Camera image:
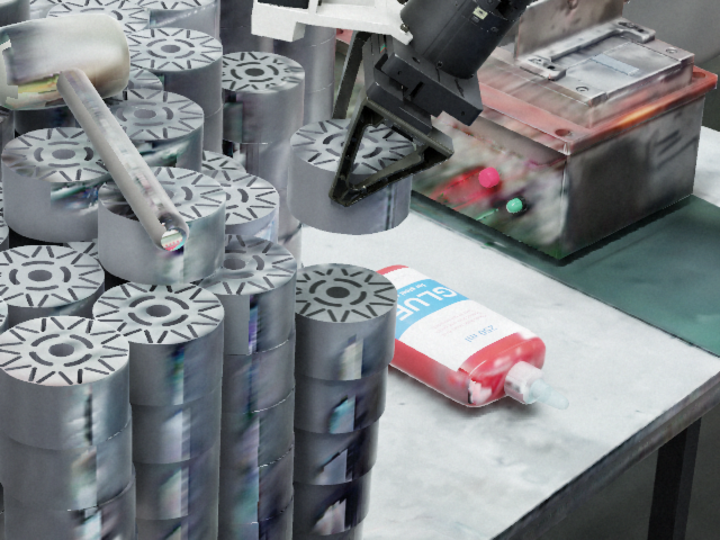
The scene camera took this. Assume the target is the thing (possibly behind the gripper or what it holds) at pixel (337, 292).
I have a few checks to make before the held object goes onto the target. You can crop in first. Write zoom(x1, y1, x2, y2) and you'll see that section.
zoom(230, 120, 480, 370)
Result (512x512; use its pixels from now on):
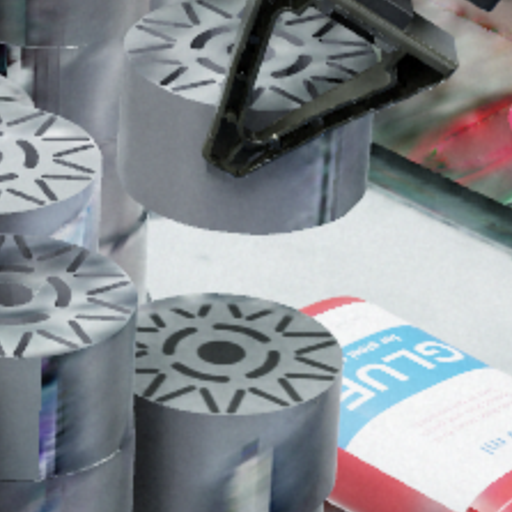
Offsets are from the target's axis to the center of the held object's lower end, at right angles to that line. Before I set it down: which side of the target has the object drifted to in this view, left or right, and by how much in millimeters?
Right, 3.4 millimeters
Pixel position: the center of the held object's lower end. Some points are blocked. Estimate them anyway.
(241, 174)
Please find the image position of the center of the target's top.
(221, 352)
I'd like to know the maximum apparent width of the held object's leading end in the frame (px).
250
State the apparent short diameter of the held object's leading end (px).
115
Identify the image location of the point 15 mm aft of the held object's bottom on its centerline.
(245, 129)
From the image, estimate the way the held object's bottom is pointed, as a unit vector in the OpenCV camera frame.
[-0.07, 0.87, 0.48]
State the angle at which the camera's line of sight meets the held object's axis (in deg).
62.5
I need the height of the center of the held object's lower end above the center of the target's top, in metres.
0.0603
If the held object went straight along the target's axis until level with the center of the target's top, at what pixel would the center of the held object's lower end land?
(232, 352)
